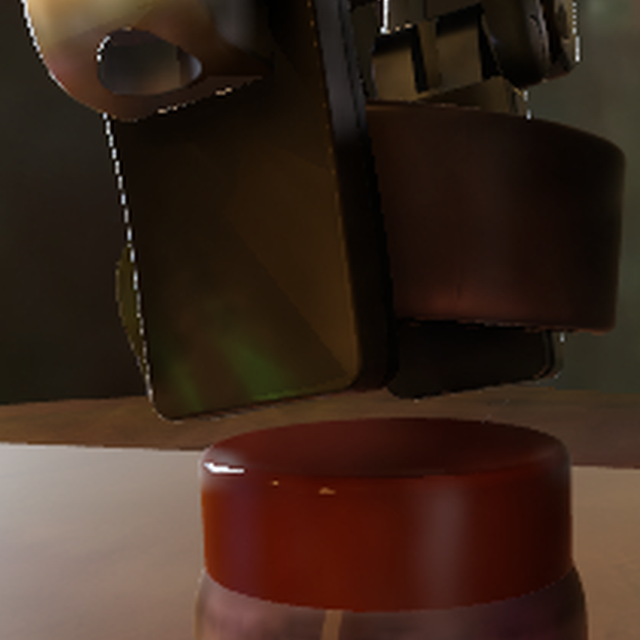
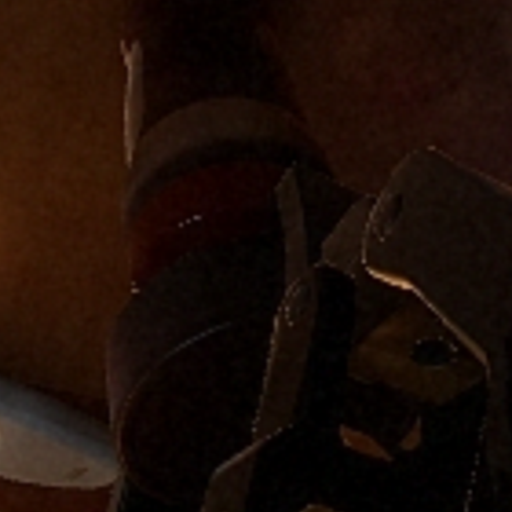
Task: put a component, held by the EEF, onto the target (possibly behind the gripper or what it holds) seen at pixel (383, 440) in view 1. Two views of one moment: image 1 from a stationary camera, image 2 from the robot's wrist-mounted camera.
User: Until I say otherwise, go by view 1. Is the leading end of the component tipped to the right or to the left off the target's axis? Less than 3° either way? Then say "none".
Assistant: left
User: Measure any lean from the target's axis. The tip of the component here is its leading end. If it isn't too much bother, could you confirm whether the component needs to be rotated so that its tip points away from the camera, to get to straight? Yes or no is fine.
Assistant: Yes
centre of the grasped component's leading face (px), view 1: [381, 321]
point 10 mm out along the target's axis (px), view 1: [381, 350]
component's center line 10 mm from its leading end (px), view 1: [386, 229]
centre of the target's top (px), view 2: [244, 293]
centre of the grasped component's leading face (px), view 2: [253, 346]
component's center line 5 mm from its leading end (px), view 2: [259, 366]
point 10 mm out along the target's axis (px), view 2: [250, 333]
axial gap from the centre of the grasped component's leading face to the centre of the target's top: 13.2 mm
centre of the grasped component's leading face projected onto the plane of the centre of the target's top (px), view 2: [244, 293]
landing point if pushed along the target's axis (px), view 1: [383, 439]
